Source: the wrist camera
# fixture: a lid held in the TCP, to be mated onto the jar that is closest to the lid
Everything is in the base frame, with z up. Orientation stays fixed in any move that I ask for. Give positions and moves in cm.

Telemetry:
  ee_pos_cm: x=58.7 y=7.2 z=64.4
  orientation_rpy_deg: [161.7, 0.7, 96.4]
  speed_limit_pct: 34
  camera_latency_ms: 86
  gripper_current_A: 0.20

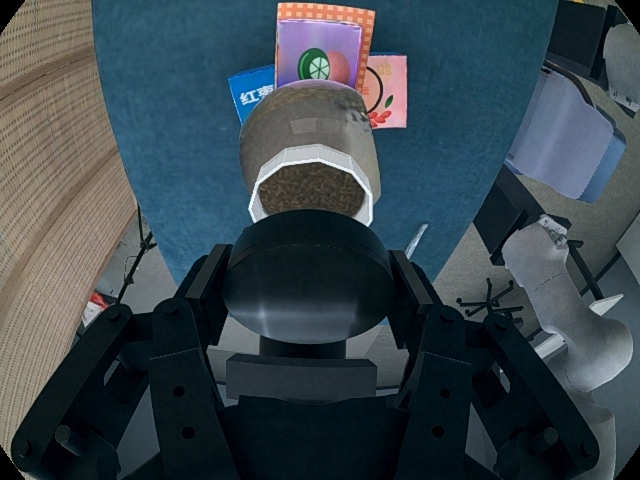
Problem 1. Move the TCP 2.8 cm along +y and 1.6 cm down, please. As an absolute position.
x=58.7 y=10.0 z=62.8

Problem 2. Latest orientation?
[161.7, 0.7, 96.4]

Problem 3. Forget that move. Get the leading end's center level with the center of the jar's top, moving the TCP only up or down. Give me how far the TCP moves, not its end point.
x=0.0 y=0.0 z=-2.8
